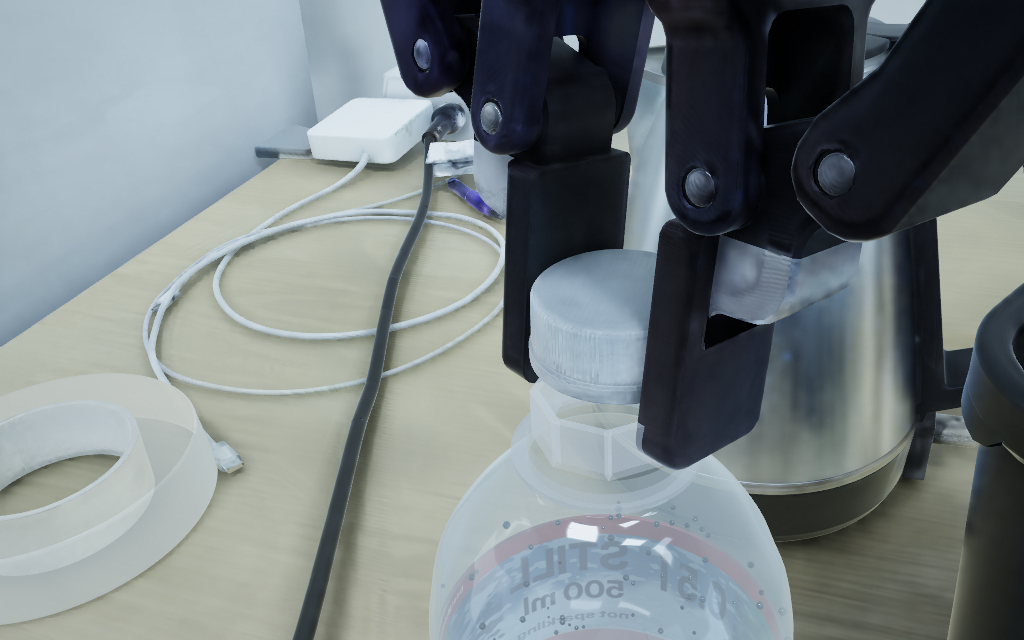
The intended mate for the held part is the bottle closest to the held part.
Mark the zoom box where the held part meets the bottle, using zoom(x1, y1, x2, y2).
zoom(430, 160, 780, 510)
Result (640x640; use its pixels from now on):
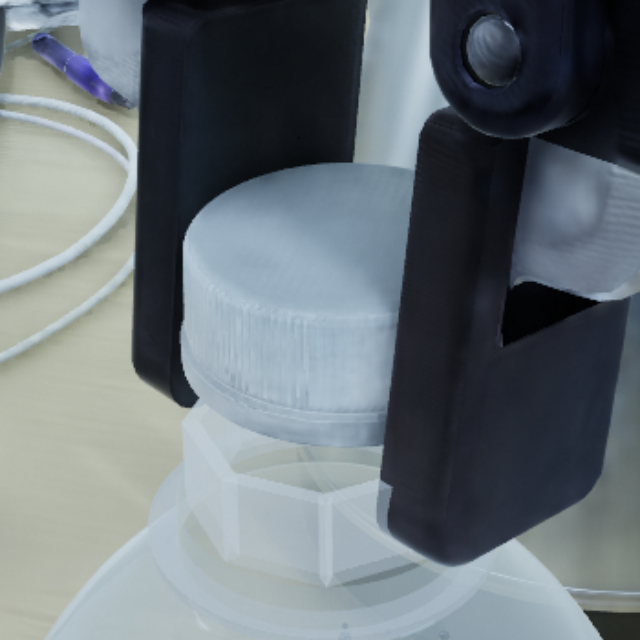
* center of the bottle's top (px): [320, 418]
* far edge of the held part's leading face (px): [344, 270]
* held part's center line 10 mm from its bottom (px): [344, 253]
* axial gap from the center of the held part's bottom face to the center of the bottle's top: 2.0 mm
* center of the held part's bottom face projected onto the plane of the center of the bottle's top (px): [345, 371]
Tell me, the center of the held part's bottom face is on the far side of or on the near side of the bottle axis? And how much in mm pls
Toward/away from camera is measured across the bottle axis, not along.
far side, 7.3 mm
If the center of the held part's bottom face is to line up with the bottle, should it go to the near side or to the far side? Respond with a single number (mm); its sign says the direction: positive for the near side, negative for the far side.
+7.3
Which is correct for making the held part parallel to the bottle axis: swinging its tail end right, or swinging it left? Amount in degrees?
right, 0.4°
